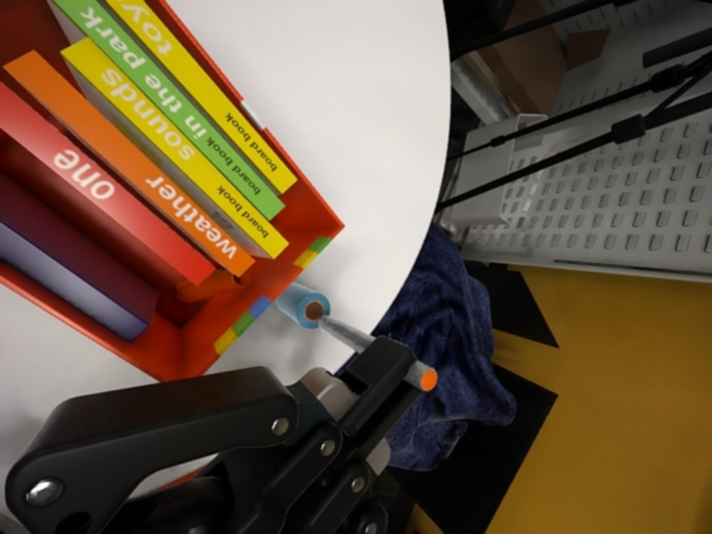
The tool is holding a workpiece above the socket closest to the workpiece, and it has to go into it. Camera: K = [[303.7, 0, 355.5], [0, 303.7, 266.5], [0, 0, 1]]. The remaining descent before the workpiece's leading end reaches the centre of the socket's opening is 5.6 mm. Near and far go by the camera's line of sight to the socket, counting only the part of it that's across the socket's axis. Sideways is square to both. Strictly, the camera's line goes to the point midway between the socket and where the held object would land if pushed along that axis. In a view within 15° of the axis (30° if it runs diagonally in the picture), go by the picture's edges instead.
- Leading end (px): [318, 318]
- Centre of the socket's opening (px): [314, 311]
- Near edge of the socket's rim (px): [306, 306]
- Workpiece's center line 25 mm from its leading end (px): [335, 328]
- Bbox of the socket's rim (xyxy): [305, 301, 322, 320]
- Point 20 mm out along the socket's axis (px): [327, 318]
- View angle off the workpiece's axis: 27 degrees
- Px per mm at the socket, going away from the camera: 1.4
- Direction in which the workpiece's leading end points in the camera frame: [-0.51, -0.08, 0.86]
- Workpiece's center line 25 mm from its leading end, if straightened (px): [335, 329]
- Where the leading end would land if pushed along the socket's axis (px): [314, 316]

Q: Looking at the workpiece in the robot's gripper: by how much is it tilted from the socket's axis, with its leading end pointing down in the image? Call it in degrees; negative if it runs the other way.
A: +1

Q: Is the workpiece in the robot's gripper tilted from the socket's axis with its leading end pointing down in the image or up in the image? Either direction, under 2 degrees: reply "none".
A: none

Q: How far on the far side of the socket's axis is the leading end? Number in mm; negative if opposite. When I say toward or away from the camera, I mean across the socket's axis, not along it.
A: +2.5
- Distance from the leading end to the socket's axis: 3.7 mm
